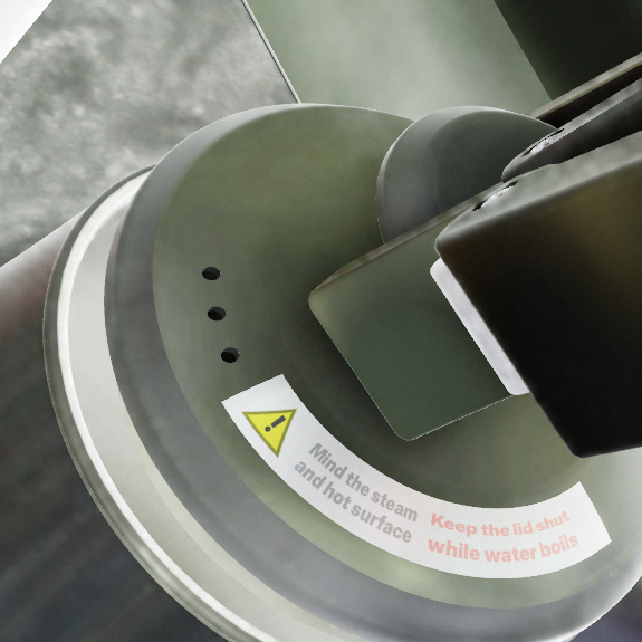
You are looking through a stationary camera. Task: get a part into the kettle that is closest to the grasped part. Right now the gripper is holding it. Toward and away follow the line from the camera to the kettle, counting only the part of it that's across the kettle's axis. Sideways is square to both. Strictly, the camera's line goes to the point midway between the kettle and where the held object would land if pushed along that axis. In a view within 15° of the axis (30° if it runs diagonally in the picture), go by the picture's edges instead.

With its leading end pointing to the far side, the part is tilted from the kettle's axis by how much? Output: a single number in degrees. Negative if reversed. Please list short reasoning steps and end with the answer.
If it were straight, the part would be seen about 47° from end-on
It's seen about 43° from end-on
Its back end leans 47 - 43 = 4° to the near side, so its leading end points to the far side
Final answer: +4
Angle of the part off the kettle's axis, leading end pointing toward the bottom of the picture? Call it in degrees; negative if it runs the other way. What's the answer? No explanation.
+4
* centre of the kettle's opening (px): (320, 409)
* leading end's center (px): (353, 417)
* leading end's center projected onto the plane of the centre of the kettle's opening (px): (336, 432)
